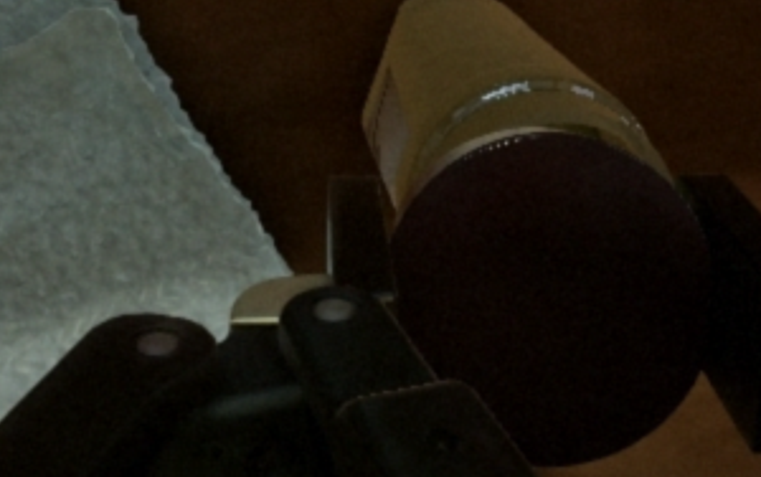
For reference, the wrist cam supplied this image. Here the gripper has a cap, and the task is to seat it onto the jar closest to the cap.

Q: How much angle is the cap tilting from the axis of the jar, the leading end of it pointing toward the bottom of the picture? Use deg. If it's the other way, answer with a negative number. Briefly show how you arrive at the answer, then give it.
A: Leading end at [532, 284]
10 mm back along its center line: [546, 298]
If it were straight, that would be at [551, 317]
The difference has a component of 18.0 px toward the top of the picture
At about 6.93 px/mm, that's 18.0 / 6.93 = 2.6 mm
Its rear end leans asin(2.6 / 10) = 15° that way, so its leading end points toward the bottom of the picture
Final answer: 15

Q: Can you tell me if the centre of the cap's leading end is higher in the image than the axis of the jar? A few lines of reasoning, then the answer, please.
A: Leading end at [532, 284], jar at [554, 231]
Gap along the axis ≈ 12.9 mm
Pushed straight on, it lands at [510, 247]
Its miss has a component of 15.4 px toward the bottom of the picture
Scale that way ≈ 6.16 px/mm
Offset = 15.4 / 6.16 = 2.5 mm
Final answer: No

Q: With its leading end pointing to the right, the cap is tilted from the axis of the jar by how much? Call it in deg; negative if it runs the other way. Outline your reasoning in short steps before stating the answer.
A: Leading end at [532, 284]
10 mm back along its center line: [546, 298]
If it were straight, that would be at [551, 317]
The difference has a component of 5.5 px to the left
At about 7.48 px/mm, that's 5.5 / 7.48 = 0.7 mm
Its rear end leans asin(0.7 / 10) = 4° that way, so its leading end points to the right
Final answer: 4
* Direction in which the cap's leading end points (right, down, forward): [0.01, -0.02, 1.00]
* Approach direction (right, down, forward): [-0.07, -0.28, 0.96]
